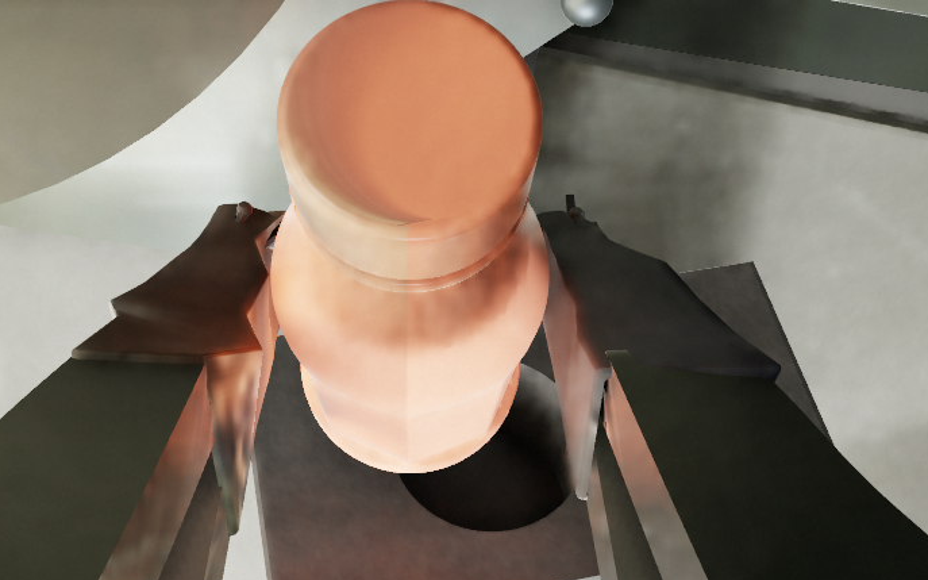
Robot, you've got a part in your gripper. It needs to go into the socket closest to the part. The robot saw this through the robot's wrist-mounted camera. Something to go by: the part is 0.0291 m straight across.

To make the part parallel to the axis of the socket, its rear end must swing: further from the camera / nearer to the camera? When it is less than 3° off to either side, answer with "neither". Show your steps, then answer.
If it were straight, the part would be seen about 31° from end-on
It's seen about 14° from end-on
Its rear end leans 31 - 14 = 17° nearer to the camera, so its leading end points further from the camera
Answer: Further

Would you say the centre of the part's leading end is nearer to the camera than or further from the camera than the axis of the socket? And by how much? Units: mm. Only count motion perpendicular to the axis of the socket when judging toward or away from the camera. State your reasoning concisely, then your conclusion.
Leading end at (411, 368), socket at (488, 440)
Gap along the axis ≈ 22.9 mm
Pushed straight in, it lands at (409, 445)
Its miss has a component of 11.8 px nearer to the camera
Scale that way ≈ 5.82 px/mm
Offset = 11.8 / 5.82 = 2.0 mm
Answer: 2.0 mm nearer

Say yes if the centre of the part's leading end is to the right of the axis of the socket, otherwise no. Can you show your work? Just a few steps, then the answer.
Leading end at (411, 368), socket at (488, 440)
Gap along the axis ≈ 22.9 mm
Pushed straight in, it lands at (409, 445)
Its miss has a component of 78.3 px to the left
Scale that way ≈ 6.51 px/mm
Offset = 78.3 / 6.51 = 12.0 mm
Answer: No
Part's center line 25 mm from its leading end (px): (410, 316)
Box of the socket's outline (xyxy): [391, 357, 585, 531]
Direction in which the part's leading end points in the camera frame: [-0.04, 0.28, 0.96]
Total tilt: 17°
